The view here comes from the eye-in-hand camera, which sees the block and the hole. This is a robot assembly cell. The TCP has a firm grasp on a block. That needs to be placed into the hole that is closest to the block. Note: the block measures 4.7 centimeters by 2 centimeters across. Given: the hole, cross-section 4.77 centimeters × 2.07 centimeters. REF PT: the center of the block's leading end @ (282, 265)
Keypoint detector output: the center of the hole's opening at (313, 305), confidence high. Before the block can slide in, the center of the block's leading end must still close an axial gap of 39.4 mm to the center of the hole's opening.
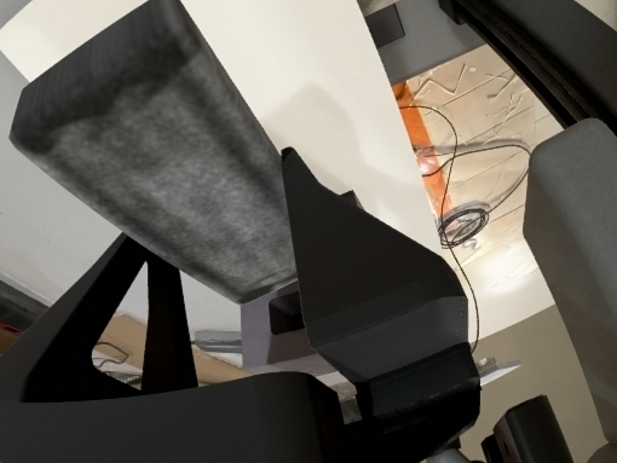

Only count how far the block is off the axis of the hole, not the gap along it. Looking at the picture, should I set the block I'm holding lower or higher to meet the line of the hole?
lower
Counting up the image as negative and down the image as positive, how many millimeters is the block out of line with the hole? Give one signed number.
-4 mm
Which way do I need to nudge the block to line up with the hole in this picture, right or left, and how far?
Left, 3 mm
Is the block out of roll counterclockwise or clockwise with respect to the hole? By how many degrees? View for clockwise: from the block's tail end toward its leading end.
counterclockwise, 12°
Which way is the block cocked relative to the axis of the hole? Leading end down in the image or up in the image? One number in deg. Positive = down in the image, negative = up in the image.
-6
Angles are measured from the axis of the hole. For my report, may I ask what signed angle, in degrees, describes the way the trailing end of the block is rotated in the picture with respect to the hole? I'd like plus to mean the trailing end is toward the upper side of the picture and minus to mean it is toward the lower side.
-6°
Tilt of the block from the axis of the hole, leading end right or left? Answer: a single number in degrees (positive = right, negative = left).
-5
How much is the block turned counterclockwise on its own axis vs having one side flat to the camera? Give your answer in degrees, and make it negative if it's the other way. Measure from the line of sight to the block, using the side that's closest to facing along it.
-22
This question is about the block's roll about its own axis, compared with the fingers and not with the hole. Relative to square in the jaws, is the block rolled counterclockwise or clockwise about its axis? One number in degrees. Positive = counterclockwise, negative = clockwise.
7
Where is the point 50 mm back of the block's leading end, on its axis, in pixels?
(227, 212)
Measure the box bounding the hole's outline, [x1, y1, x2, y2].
[268, 272, 364, 336]
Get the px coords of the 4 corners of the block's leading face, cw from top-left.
(229, 269), (322, 222), (340, 259), (241, 307)
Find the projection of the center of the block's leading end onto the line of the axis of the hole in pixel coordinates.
(277, 275)
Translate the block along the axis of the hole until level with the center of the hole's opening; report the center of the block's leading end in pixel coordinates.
(317, 297)
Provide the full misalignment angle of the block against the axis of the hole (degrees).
8°
